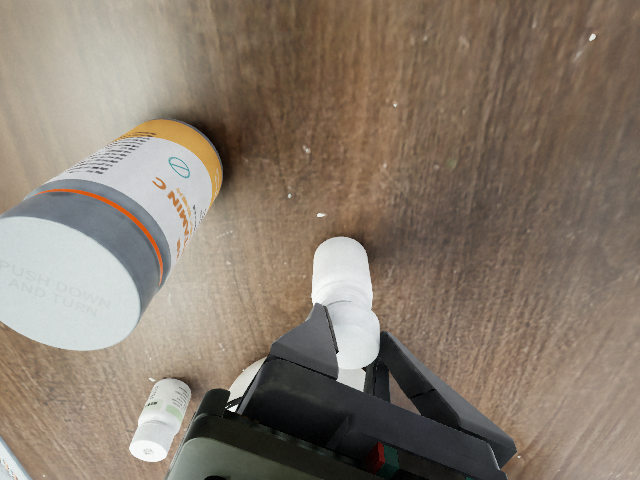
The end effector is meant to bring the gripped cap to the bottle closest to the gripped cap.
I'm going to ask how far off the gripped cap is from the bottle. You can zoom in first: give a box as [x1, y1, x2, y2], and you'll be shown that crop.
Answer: [280, 270, 390, 380]
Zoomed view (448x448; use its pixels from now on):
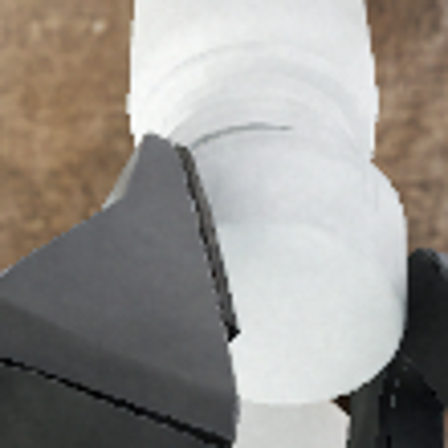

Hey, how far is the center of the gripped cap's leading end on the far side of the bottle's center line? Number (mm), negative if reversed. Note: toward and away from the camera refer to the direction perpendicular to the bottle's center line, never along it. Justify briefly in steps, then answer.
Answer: Leading end at (279, 223), bottle at (257, 203)
Gap along the axis ≈ 3.6 mm
Pushed straight on, it lands at (278, 202)
Its miss has a component of 0.1 px closer to the camera
Scale that way ≈ 6.2 px/mm
Offset = 0.1 / 6.2 = 0.0 mm
So: 0.0

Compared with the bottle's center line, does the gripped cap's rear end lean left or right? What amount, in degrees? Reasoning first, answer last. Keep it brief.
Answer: Leading end at (279, 223)
10 mm back along its center line: (275, 285)
If it were straight, that would be at (283, 285)
The difference has a component of 8.4 px left
At about 8.82 px/mm, that's 8.4 / 8.82 = 1.0 mm
Its rear end leans asin(1.0 / 10) = 6° that way, so its leading end points right
So: Left, 6°

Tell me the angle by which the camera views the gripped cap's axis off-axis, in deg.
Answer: 44°

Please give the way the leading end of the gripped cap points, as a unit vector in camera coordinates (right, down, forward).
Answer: [0.12, -0.52, 0.85]
